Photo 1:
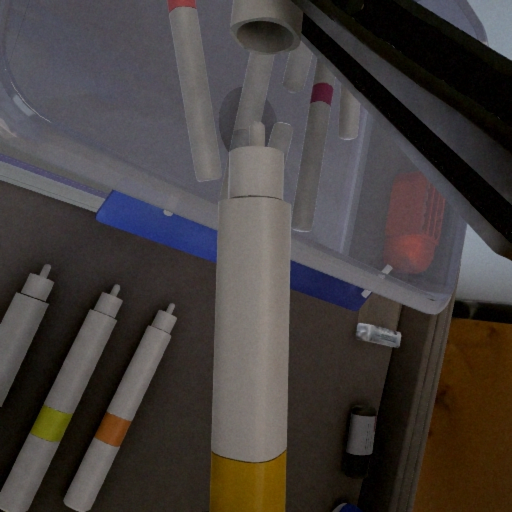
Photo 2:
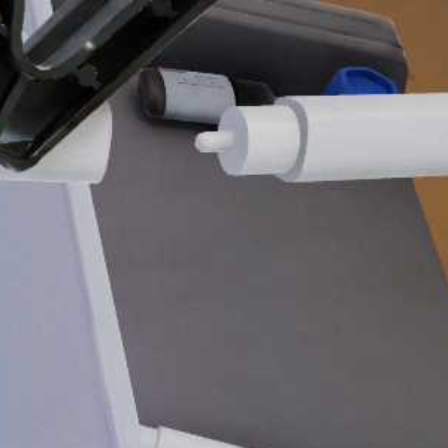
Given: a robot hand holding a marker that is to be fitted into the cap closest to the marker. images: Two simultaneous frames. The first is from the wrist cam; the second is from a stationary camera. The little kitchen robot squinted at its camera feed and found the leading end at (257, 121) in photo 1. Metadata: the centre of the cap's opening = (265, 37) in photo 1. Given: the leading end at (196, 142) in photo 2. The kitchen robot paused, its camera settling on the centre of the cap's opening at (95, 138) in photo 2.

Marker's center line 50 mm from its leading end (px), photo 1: (250, 390)
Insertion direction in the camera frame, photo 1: [0.10, -0.99, 0.06]
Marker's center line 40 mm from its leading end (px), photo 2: (417, 135)
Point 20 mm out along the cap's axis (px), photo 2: (216, 145)
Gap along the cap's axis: 1.65 cm
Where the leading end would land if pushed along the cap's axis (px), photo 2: (95, 136)
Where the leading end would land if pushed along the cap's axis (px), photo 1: (266, 37)
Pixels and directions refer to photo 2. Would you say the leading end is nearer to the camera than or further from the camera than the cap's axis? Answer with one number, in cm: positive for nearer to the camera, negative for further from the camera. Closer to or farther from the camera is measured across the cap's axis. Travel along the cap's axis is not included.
0.01
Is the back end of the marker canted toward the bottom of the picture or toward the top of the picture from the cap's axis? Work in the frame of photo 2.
Up
